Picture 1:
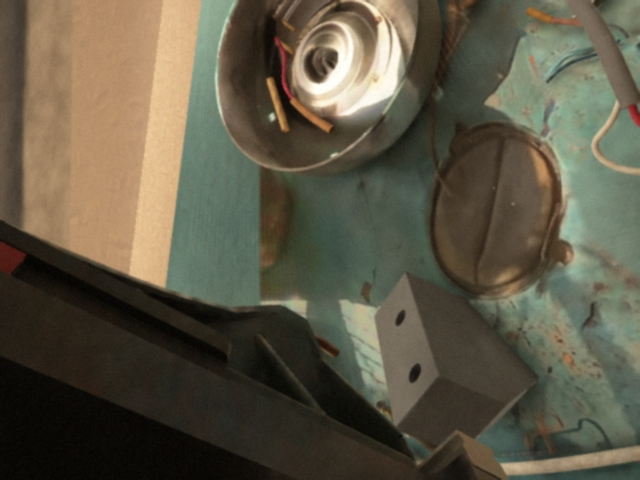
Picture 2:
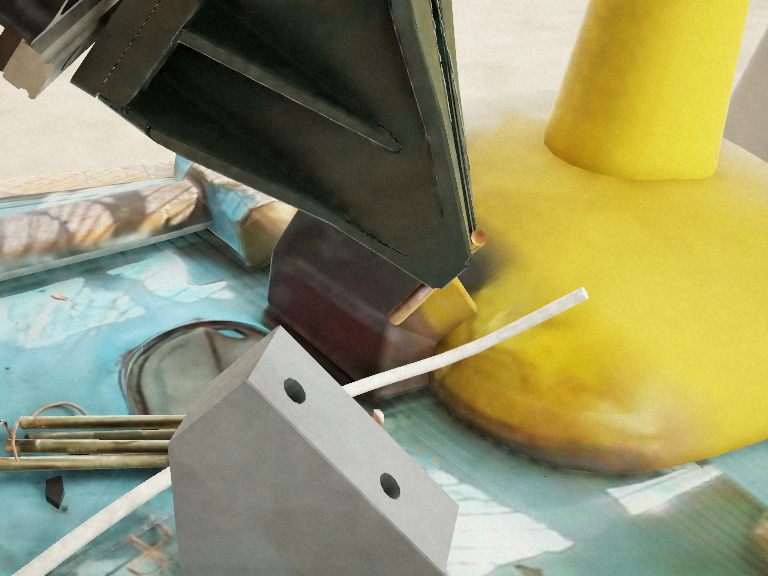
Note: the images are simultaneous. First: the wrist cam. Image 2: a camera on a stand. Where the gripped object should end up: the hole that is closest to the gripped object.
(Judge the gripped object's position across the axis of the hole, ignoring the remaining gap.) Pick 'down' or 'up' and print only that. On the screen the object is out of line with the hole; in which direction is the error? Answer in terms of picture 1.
down
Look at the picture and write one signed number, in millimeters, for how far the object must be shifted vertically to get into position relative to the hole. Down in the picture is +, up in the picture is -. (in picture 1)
-4 mm
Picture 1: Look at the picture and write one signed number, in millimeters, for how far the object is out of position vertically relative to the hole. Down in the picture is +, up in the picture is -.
+4 mm
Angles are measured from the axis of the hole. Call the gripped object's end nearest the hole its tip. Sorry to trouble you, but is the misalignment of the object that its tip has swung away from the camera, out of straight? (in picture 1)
Yes
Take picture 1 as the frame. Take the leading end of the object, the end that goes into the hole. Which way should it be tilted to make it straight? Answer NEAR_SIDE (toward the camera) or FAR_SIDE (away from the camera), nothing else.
NEAR_SIDE
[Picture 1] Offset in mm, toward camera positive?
-6 mm
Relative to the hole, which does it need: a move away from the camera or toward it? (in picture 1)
toward
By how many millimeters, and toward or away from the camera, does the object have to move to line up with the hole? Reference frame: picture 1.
6 mm toward the camera.
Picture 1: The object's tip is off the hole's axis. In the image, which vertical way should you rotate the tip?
Up
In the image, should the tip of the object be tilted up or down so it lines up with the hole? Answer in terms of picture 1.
up
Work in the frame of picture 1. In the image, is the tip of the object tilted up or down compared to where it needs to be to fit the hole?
down
